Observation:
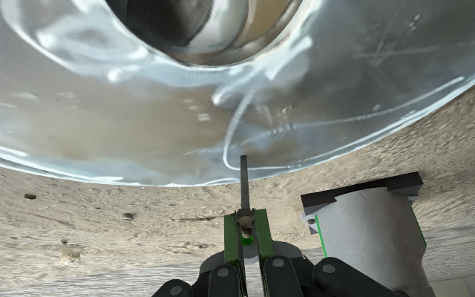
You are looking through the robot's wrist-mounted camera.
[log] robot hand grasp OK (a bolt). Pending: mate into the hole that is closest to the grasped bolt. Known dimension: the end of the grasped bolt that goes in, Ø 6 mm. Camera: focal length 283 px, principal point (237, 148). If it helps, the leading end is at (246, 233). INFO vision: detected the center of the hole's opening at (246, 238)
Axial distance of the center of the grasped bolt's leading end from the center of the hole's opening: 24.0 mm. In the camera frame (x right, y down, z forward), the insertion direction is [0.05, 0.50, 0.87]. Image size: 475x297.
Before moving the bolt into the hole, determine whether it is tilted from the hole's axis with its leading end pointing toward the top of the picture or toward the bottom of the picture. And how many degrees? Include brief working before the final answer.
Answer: Leading end at (246, 233)
20 mm back along its center line: (245, 220)
If it were straight, that would be at (246, 225)
The difference has a component of 5.2 px toward the top of the picture
At about 1.81 px/mm, that's 5.2 / 1.81 = 2.9 mm
Its back end leans asin(2.9 / 20) = 8° that way, so its leading end points toward the bottom of the picture
Answer: 8 degrees down
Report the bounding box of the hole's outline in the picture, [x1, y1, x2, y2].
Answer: [240, 232, 253, 245]
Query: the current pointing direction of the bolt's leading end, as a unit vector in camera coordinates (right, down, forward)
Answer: [0.07, 0.62, 0.78]
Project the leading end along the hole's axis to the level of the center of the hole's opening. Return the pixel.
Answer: (247, 242)
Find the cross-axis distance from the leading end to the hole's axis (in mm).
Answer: 2.3
